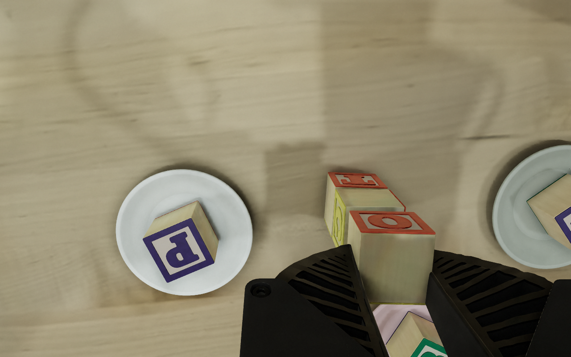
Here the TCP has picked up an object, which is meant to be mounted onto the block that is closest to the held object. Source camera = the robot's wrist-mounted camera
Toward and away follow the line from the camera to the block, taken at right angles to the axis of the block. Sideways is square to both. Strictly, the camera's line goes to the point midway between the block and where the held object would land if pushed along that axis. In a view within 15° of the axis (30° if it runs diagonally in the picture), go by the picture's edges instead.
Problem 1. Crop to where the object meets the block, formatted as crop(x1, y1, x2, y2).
crop(300, 170, 430, 300)
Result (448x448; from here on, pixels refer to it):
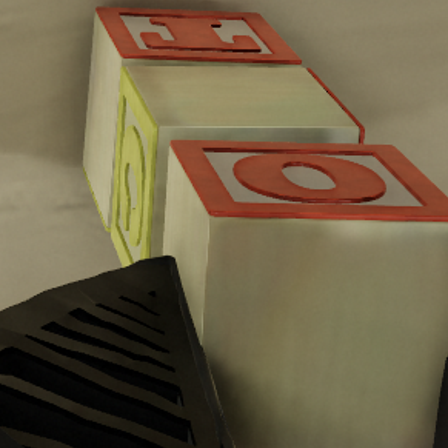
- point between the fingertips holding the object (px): (294, 264)
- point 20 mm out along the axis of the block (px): (289, 282)
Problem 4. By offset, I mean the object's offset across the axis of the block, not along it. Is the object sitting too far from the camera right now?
No
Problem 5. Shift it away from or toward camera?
Away
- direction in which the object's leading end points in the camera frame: [-0.02, -0.21, 0.98]
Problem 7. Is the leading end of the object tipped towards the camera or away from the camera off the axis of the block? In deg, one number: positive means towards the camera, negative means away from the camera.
-4
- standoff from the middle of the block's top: 19.1 mm
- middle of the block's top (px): (252, 222)
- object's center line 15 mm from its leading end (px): (300, 295)
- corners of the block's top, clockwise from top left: (155, 127), (365, 128), (345, 314), (143, 314)
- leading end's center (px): (273, 253)
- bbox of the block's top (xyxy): [143, 127, 365, 314]
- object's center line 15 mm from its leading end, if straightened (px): (304, 303)
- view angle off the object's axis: 23°
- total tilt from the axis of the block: 4°
